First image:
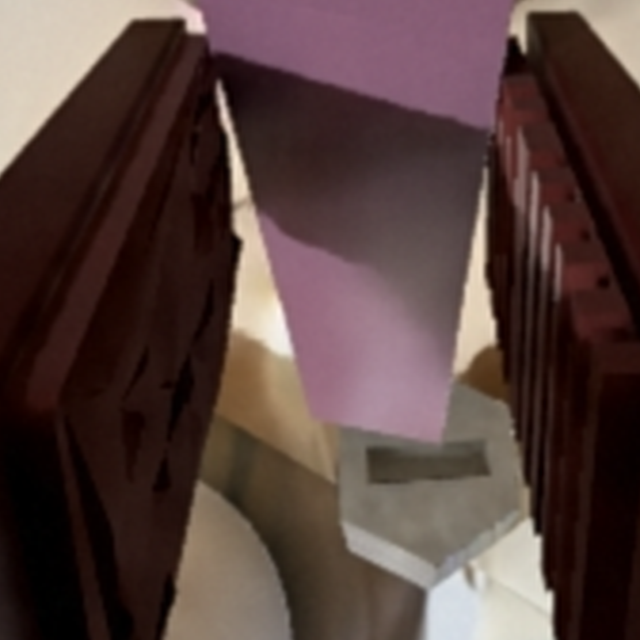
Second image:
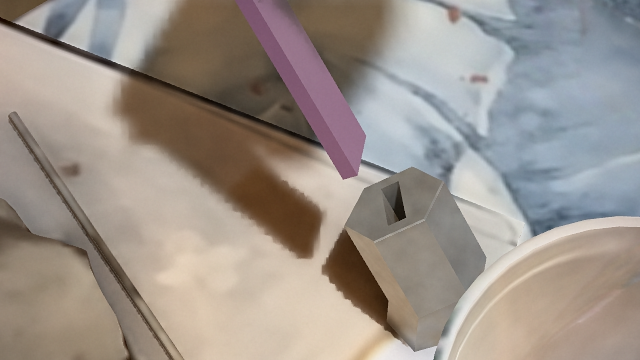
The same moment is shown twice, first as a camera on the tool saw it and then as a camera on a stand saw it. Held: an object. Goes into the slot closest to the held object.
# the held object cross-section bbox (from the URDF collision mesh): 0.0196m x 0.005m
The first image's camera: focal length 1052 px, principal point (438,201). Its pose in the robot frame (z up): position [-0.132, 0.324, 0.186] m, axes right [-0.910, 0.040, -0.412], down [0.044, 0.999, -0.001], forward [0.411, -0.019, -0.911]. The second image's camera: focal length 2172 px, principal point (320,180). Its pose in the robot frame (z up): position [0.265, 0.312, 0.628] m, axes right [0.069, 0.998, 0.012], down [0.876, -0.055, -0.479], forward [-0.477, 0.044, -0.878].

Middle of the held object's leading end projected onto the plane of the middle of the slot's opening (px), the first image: (381,454)
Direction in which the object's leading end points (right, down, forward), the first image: [-0.04, 0.45, 0.89]
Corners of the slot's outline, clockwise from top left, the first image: (365,447), (486,439), (490,475), (367,484)
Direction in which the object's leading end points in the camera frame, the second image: [0.44, 0.73, 0.52]
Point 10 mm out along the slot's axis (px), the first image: (429,448)

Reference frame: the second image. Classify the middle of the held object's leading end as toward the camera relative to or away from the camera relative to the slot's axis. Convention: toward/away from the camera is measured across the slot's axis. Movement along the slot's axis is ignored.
Toward
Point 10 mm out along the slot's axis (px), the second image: (379,180)

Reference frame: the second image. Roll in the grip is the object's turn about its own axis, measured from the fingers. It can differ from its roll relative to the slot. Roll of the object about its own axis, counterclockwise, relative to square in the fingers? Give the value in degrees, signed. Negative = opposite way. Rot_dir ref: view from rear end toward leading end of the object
-13
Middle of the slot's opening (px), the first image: (427,461)

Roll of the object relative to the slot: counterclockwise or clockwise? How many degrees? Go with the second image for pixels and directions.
Clockwise, 15°

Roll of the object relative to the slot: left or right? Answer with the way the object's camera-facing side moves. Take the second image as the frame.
Left

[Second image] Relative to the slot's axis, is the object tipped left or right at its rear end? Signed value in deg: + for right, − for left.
0
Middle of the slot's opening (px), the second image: (393,203)
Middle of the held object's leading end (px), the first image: (379,414)
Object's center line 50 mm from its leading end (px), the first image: (372,291)

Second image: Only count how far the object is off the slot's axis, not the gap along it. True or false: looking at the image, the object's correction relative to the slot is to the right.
True
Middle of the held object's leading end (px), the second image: (354,157)
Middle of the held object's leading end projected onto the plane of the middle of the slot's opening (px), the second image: (390,219)

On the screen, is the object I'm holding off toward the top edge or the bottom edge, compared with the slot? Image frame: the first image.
top

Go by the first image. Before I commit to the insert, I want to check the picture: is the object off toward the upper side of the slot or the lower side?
It's off toward the upper side in the picture.

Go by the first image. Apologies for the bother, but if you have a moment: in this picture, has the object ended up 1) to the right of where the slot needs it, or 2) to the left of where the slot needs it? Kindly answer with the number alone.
2

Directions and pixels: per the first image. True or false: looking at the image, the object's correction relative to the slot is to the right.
True
